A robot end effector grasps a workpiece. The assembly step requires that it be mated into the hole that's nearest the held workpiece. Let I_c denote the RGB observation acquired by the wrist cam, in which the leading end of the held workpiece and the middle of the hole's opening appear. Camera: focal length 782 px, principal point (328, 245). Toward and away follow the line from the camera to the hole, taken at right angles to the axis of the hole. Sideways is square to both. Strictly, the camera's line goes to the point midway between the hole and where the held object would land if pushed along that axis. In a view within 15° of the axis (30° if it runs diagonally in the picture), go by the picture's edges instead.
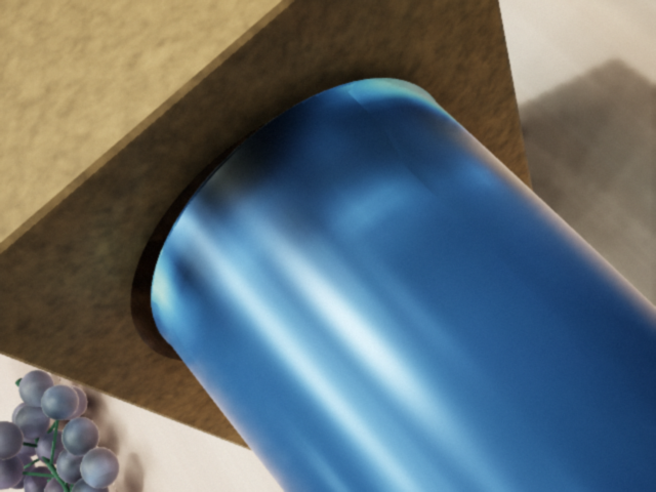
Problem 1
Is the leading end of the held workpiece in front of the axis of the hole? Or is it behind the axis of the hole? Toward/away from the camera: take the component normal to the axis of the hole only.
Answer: in front
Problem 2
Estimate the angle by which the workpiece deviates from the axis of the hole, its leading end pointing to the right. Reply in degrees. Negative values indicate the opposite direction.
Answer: -0.8
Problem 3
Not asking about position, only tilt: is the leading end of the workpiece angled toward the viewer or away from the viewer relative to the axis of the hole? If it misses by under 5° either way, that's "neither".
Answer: neither
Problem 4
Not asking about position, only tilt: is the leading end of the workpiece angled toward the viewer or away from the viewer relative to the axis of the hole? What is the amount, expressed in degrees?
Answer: 1.4° toward
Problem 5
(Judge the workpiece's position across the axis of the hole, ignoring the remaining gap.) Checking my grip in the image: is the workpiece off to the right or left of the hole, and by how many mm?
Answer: Right, 3.9 mm
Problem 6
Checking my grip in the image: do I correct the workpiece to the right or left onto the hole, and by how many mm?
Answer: Left, 3.9 mm
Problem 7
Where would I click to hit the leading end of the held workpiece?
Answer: (306, 227)
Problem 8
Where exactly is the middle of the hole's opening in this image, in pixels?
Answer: (288, 240)
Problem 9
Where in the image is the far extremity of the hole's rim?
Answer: (339, 296)
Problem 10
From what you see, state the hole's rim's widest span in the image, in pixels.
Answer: 348
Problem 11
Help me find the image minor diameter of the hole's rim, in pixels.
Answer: 185
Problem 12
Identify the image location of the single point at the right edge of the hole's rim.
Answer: (417, 128)
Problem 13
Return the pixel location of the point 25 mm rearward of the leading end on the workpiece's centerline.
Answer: (401, 330)
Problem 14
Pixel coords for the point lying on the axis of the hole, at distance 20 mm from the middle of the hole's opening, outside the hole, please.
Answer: (355, 318)
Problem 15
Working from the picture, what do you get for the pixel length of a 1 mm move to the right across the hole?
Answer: 5.6
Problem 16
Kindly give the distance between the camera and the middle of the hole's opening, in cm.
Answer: 14.0 cm
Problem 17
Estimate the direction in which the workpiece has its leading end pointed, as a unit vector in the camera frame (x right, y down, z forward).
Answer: [-0.60, -0.65, 0.47]
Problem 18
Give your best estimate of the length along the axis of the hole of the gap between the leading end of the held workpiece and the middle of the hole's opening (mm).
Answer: 3.8
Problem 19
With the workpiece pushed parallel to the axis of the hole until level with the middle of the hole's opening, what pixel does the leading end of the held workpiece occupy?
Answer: (294, 213)
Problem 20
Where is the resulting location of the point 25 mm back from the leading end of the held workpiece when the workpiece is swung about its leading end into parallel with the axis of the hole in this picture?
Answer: (398, 330)
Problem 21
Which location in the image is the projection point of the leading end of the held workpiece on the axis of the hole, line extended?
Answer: (300, 254)
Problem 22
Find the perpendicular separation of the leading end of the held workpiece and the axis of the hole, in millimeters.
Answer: 6.9
